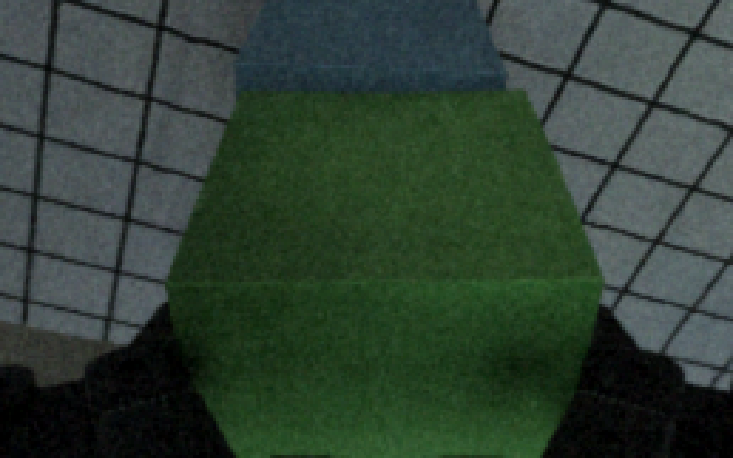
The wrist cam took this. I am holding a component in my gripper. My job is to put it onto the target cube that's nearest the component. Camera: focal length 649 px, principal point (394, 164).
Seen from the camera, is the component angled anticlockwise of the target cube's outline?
Yes
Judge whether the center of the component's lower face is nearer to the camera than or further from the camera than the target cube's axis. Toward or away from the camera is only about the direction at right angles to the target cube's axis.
further
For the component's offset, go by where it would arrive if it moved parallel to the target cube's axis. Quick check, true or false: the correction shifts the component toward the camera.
True
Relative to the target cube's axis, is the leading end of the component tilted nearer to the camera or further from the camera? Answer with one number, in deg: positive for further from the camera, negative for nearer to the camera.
-1
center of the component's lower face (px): (384, 200)
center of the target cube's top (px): (367, 187)
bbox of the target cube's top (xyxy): [228, 63, 509, 286]
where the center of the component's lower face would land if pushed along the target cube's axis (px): (384, 196)
